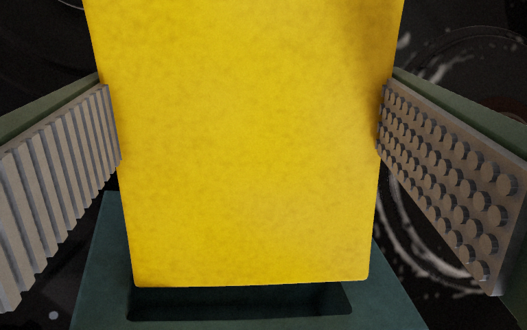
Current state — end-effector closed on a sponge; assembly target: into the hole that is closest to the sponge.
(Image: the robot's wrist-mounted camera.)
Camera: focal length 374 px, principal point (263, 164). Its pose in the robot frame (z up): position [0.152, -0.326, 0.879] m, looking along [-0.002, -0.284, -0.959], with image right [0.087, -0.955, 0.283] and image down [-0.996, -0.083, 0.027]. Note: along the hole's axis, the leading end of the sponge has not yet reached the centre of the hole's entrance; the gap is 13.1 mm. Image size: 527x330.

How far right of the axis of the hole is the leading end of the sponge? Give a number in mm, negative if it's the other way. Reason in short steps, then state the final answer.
Leading end at (252, 267), hole at (244, 291)
Gap along the axis ≈ 13.1 mm
Pushed straight in, it lands at (245, 291)
Its miss has a component of 0.4 px right
Scale that way ≈ 2.62 px/mm
Offset = 0.4 / 2.62 = 0.2 mm
Answer: 0.2
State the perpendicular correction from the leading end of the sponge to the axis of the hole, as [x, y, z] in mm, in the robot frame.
[0.1, 0.1, -0.1]
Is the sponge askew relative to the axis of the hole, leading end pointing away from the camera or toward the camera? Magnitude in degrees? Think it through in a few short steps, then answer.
If it were straight, the sponge would be seen about 45° from end-on
It's seen about 49° from end-on
Its tail end leans 49 - 45 = 4° away from the camera, so its leading end points toward the camera
Answer: toward, 4 deg
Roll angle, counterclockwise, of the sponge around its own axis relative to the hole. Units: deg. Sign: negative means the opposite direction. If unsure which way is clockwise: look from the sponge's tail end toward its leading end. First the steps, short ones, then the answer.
Across its leading end, its midline runs from (141, 271) to (361, 264)
Matched to the hole, that would run from (137, 284) to (354, 252)
So it's rolled about 10° clockwise
Answer: -10
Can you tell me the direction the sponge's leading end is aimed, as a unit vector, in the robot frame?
[-0.90, -0.20, -0.39]
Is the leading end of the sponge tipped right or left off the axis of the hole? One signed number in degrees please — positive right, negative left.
14
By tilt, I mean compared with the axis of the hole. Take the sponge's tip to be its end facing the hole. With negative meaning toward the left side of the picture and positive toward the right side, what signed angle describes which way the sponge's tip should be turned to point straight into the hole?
-14°
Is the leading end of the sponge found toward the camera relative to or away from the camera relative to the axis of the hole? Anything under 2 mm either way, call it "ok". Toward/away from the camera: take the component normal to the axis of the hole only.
ok
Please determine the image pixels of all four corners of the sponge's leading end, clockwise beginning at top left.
(147, 253), (354, 247), (369, 283), (133, 291)
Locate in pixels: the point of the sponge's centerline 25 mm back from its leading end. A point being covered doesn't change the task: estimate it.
(250, 209)
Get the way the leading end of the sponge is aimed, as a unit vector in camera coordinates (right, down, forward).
[0.01, 0.90, 0.43]
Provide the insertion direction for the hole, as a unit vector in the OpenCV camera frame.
[-0.22, 0.83, 0.50]
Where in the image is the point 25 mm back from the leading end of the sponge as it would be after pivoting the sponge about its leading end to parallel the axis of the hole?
(267, 214)
